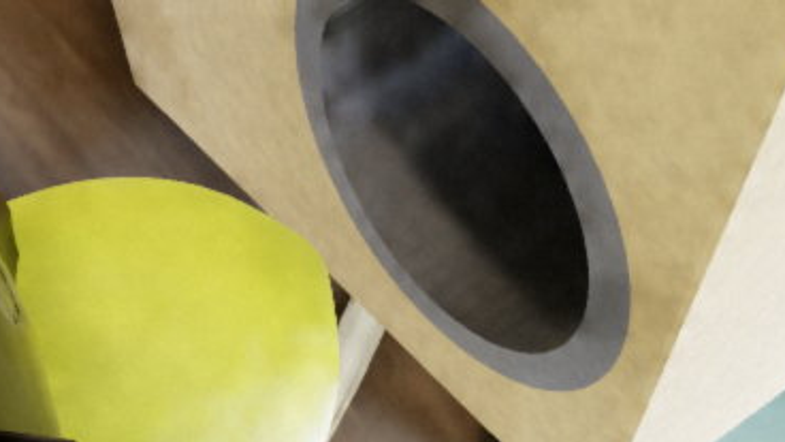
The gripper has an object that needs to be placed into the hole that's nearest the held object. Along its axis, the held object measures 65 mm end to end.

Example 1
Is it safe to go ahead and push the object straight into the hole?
Not yet. Move the object 8.3 mm away from the camera. Then slide it straight in.

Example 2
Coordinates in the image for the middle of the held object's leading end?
x=318, y=256

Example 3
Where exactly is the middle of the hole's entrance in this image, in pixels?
x=438, y=184

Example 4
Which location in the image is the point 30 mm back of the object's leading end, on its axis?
x=90, y=405

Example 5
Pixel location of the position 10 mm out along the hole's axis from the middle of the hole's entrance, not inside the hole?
x=373, y=227

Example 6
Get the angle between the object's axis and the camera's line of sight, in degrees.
71 deg

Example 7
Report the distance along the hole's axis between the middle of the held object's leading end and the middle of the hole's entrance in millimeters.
20.8 mm

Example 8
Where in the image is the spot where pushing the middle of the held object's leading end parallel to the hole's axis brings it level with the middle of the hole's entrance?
x=465, y=160

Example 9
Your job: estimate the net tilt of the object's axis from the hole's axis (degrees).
1 deg
